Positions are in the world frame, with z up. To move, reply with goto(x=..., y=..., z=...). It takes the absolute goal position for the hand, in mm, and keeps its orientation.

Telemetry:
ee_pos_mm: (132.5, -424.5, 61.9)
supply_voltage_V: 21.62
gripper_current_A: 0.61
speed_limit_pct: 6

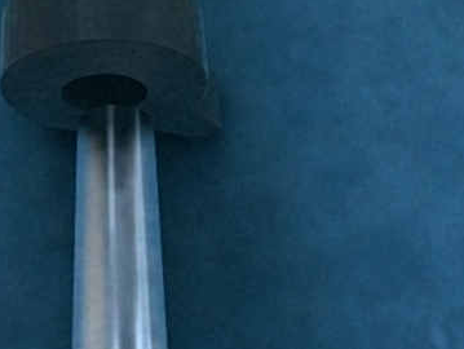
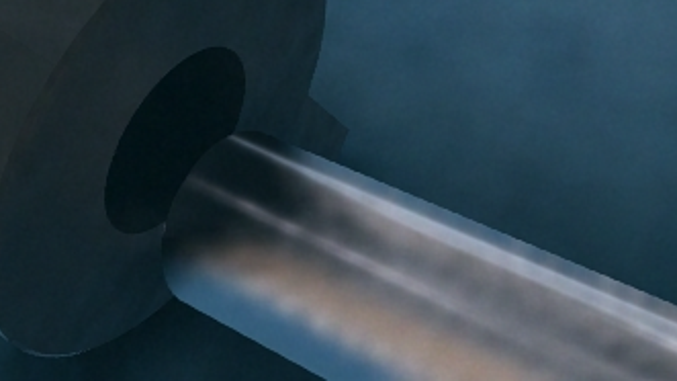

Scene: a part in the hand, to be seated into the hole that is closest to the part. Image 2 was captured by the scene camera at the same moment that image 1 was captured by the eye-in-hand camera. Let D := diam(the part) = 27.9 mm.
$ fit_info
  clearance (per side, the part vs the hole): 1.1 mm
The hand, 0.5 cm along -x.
goto(x=127.5, y=-424.5, z=61.9)
